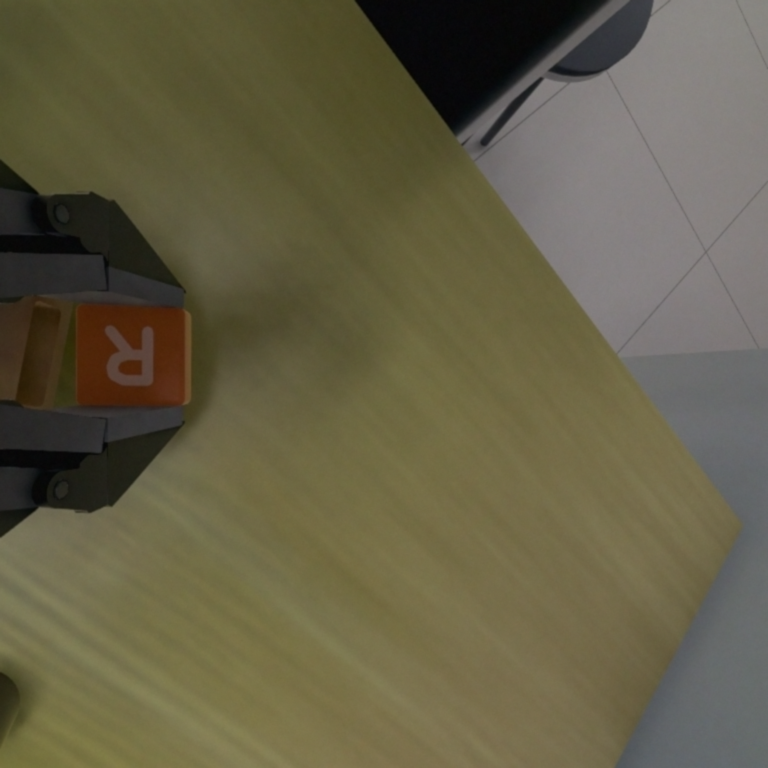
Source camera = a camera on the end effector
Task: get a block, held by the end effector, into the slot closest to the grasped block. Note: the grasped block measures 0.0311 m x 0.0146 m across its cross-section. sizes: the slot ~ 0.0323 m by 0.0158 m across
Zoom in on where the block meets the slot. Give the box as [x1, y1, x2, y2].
[0, 210, 260, 470]
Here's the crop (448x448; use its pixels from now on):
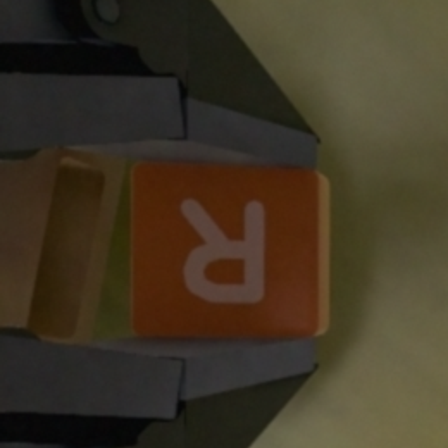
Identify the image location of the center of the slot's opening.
[67, 250]
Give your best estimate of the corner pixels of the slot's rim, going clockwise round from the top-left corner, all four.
[60, 153], [106, 172], [73, 339], [23, 339]
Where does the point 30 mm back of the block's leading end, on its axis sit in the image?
[318, 253]
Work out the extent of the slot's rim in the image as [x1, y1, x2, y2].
[23, 153, 106, 339]
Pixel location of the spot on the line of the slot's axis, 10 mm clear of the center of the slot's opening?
[126, 259]
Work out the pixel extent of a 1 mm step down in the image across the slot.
5.6
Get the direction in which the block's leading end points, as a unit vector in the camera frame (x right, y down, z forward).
[-0.98, -0.01, -0.21]
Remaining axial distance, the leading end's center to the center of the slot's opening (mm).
12.8 mm
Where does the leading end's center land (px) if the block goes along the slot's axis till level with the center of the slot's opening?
[68, 239]
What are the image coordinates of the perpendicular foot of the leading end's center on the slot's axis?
[142, 262]
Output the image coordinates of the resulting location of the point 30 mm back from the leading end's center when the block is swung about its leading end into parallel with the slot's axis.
[313, 276]
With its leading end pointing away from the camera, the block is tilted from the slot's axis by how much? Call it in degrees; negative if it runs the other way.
-5
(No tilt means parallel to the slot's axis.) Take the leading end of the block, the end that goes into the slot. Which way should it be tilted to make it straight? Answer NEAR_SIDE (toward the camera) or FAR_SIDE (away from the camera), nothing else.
FAR_SIDE
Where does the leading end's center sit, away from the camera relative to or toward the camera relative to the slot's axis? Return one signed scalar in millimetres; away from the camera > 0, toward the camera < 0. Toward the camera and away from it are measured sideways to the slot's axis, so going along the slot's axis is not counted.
-0.5
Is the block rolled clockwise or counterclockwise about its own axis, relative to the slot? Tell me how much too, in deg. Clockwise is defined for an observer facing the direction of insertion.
counterclockwise, 4°
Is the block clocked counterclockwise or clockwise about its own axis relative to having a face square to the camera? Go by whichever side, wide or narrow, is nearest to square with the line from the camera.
clockwise
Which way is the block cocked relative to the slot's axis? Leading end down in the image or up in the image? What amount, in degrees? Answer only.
down, 8°
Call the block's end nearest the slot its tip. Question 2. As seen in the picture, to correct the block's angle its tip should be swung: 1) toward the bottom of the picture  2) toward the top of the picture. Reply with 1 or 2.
2
